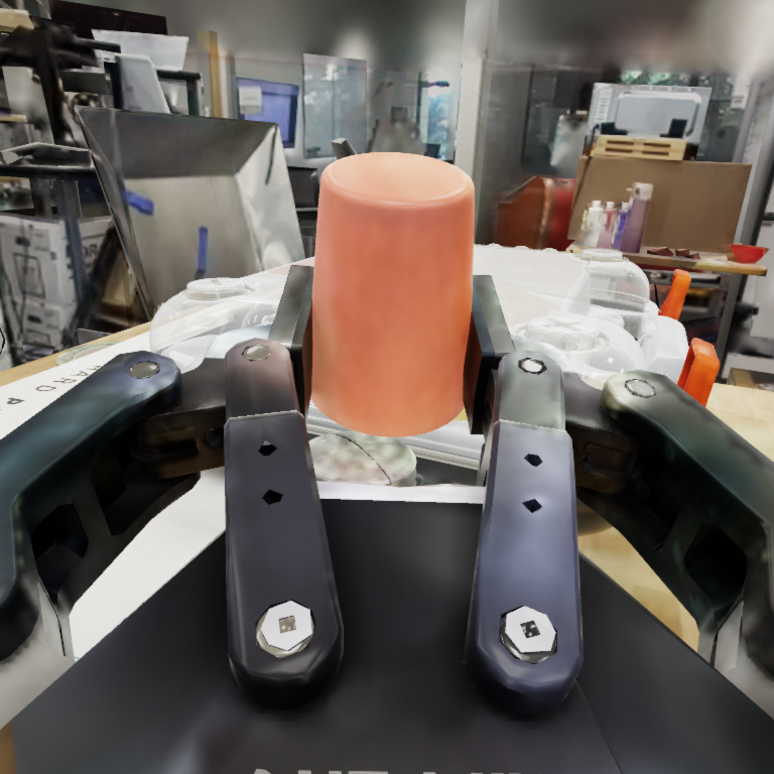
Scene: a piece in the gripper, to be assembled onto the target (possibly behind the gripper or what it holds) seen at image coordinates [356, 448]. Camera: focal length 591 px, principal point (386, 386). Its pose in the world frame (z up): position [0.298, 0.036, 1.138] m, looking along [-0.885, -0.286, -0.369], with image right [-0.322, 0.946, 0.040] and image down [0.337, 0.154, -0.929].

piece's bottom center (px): (387, 383)
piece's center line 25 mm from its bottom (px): (391, 296)
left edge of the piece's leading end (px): (305, 380)
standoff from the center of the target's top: 16 mm
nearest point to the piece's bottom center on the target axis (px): (357, 390)
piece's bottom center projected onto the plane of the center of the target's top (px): (384, 439)
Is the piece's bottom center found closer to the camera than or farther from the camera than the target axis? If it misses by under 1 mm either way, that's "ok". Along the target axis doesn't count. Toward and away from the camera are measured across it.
farther
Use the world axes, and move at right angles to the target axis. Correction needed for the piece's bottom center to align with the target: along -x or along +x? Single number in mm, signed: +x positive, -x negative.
7
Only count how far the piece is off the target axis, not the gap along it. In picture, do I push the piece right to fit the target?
No
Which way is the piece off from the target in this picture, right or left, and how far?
Right, 7 mm
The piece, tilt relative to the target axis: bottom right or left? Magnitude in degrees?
0 degrees
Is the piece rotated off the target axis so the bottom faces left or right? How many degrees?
0 degrees
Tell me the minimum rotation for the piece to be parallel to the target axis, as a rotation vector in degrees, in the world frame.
[5, -16, 0]
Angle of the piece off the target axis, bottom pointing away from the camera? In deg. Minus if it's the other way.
17
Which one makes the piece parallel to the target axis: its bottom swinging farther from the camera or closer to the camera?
closer
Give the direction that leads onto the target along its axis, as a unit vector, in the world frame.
[0.00, 0.00, -1.00]
